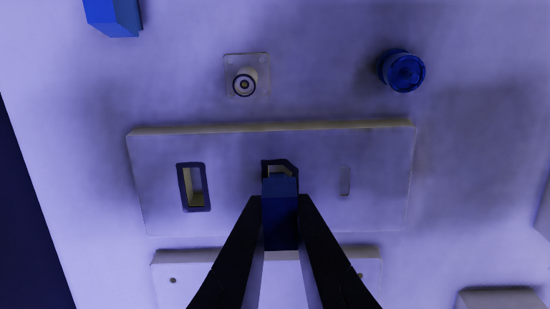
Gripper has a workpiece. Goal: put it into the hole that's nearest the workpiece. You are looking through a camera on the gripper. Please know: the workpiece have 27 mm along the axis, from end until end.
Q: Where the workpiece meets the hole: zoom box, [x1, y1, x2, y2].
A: [220, 150, 330, 260]
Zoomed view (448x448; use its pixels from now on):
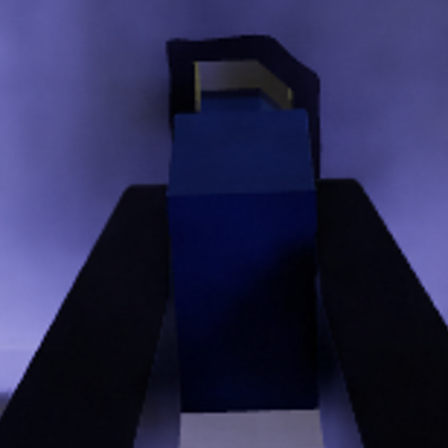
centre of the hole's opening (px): [245, 140]
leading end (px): [243, 164]
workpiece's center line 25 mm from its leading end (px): [245, 295]
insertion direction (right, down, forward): [0.01, -0.41, 0.91]
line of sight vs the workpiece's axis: 26°
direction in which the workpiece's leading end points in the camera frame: [0.01, -0.34, 0.94]

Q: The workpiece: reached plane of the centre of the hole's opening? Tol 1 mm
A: no
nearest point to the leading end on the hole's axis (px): [245, 171]
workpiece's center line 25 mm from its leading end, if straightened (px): [245, 312]
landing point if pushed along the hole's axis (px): [243, 133]

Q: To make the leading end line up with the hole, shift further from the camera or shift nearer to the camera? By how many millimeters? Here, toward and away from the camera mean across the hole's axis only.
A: further, 1 mm

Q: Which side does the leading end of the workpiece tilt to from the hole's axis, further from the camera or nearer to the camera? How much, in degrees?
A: further, 4°

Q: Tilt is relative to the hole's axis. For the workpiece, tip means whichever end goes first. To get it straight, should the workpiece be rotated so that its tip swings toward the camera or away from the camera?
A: Toward the camera

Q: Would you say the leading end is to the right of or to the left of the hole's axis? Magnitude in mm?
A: 0 mm
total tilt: 4°
